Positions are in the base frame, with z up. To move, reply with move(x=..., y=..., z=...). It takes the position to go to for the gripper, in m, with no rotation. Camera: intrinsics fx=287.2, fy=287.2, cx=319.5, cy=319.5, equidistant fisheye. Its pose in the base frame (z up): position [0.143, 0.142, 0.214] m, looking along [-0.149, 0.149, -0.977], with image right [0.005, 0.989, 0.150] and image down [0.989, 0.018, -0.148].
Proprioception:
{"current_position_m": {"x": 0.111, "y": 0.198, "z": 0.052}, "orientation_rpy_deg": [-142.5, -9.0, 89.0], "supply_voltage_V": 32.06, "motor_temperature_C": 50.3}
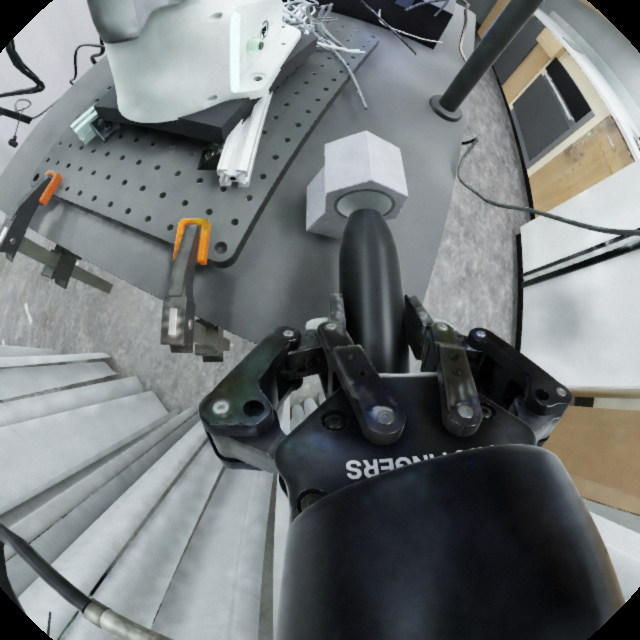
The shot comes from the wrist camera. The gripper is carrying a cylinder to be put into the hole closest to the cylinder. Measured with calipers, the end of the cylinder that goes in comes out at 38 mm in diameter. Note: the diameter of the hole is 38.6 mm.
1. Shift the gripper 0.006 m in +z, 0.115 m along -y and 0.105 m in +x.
move(x=0.216, y=0.083, z=0.058)
